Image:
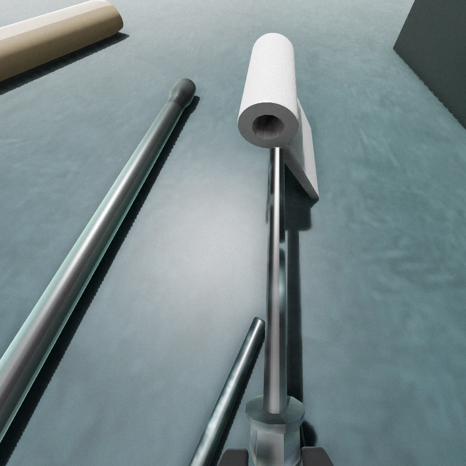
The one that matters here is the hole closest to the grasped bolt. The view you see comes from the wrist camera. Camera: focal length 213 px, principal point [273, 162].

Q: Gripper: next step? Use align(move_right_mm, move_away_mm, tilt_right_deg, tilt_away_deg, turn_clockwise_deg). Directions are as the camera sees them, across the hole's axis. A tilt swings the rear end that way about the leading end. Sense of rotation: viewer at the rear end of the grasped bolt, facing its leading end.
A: align(-3.0, -4.9, -1, -10, 0)
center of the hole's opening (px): [268, 127]
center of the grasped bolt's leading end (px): [277, 149]
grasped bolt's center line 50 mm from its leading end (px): [275, 373]
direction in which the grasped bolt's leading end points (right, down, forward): [0.02, -0.87, 0.48]
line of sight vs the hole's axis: 41.9°
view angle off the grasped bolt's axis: 57.5°
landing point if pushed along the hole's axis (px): [277, 140]
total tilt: 9.9°
